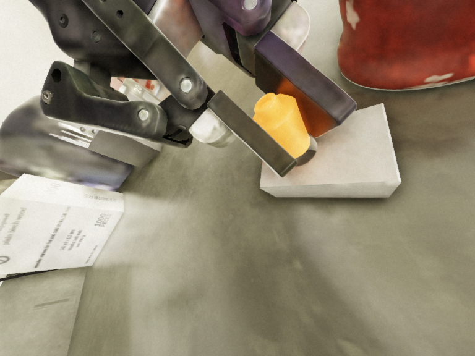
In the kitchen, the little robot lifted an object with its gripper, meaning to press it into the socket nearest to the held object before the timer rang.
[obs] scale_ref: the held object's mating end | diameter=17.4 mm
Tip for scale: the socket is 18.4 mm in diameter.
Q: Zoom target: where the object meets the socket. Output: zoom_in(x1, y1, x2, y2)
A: zoom_in(250, 80, 350, 180)
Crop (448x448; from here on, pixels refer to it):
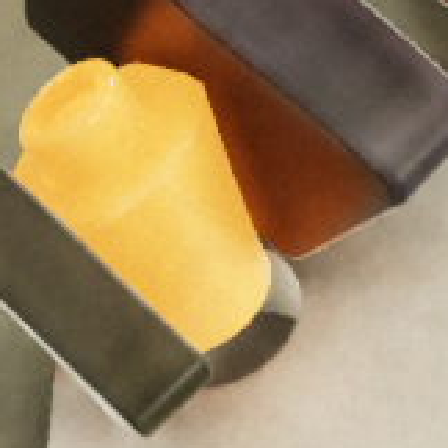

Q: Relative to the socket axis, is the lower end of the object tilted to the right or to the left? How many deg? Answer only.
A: Right, 1°

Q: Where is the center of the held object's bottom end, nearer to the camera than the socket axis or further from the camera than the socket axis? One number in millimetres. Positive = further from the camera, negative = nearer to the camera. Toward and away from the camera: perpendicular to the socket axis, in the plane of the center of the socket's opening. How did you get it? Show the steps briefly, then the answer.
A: Lower end at [194, 294], socket at [209, 315]
Gap along the axis ≈ 4.8 mm
Pushed straight in, it lands at [207, 315]
Its miss has a component of 1.5 px further from the camera
Scale that way ≈ 7.22 px/mm
Offset = 1.5 / 7.22 = 0.2 mm
=> +0.2

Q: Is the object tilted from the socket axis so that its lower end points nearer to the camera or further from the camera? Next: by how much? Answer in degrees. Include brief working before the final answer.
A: Lower end at [194, 294]
20 mm back along its center line: [109, 171]
If it were straight, that would be at [121, 180]
The difference has a component of 15.7 px further from the camera
At about 7.84 px/mm, that's 15.7 / 7.84 = 2.0 mm
Its rear end leans asin(2.0 / 20) = 6° that way, so its lower end points nearer to the camera
=> Nearer, 6°

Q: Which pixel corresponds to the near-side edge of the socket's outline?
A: [248, 375]

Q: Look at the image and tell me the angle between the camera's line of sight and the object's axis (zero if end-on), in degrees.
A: 41°

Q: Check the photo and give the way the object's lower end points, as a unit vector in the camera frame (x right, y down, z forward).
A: [0.64, 0.39, 0.66]

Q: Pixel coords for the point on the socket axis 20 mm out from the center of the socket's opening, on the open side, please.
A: [145, 213]
